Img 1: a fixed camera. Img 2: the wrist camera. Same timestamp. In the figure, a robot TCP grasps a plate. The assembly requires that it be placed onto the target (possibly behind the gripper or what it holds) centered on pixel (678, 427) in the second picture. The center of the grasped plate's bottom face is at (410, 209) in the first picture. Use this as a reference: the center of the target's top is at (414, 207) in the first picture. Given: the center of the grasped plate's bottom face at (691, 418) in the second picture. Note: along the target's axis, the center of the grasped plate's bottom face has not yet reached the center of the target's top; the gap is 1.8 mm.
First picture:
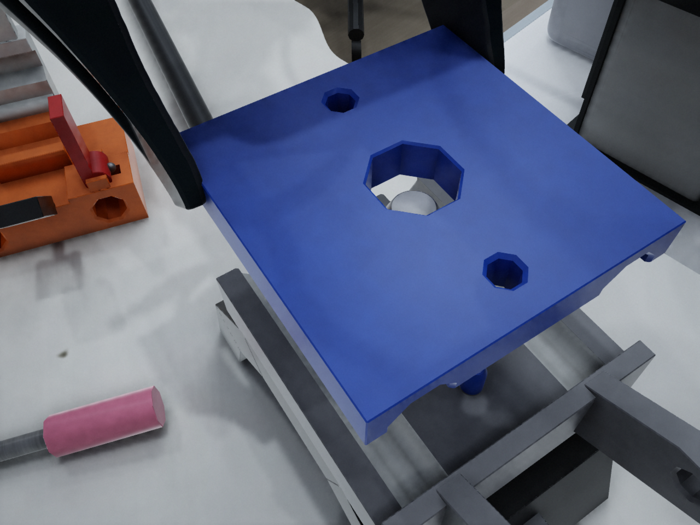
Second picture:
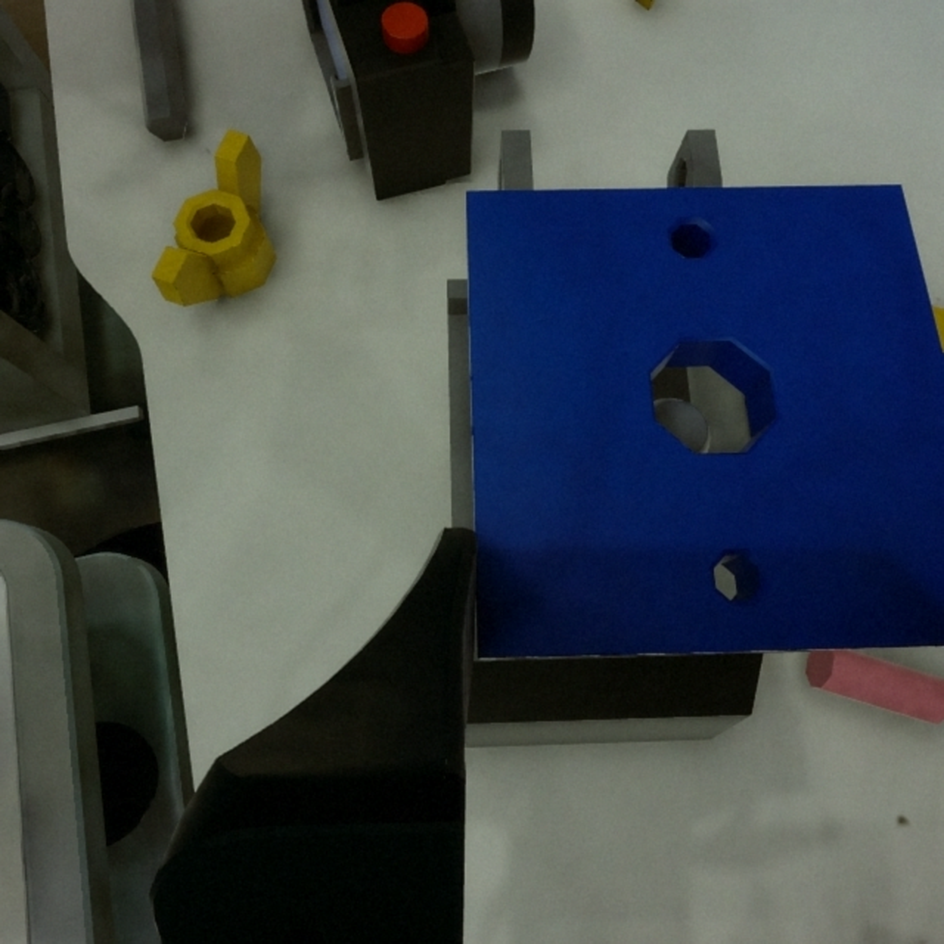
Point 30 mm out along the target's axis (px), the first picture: (421, 117)
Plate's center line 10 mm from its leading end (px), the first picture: (413, 182)
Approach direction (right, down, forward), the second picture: [-0.03, 0.26, 0.97]
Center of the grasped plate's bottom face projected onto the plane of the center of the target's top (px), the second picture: (688, 421)
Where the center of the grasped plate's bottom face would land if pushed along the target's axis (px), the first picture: (409, 214)

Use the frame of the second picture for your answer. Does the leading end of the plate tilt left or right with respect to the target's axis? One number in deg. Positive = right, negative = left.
1

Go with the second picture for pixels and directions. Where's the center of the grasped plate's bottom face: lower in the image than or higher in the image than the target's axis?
Higher

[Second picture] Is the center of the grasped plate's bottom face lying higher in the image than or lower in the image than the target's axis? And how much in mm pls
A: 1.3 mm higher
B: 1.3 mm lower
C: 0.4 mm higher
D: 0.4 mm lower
A

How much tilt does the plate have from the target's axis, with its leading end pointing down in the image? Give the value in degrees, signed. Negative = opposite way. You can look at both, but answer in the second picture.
1

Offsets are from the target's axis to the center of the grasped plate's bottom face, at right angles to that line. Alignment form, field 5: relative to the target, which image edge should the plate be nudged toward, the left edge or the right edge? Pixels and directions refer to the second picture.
Left edge

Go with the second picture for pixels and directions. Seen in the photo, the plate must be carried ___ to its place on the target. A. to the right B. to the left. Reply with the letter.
B
